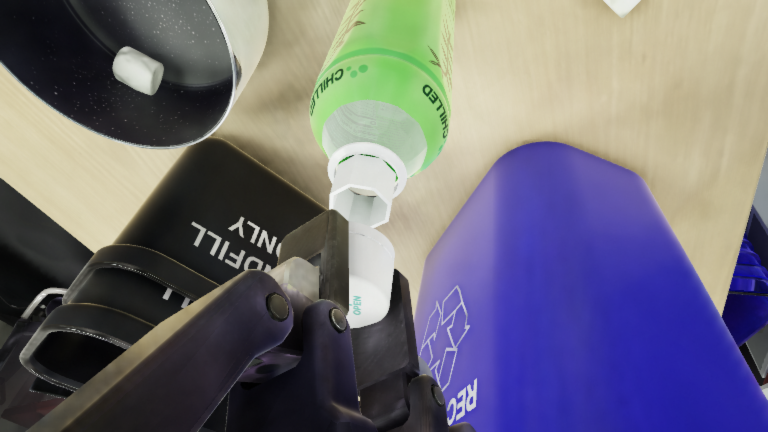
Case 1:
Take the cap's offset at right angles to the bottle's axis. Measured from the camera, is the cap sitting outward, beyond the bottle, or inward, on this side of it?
Inward
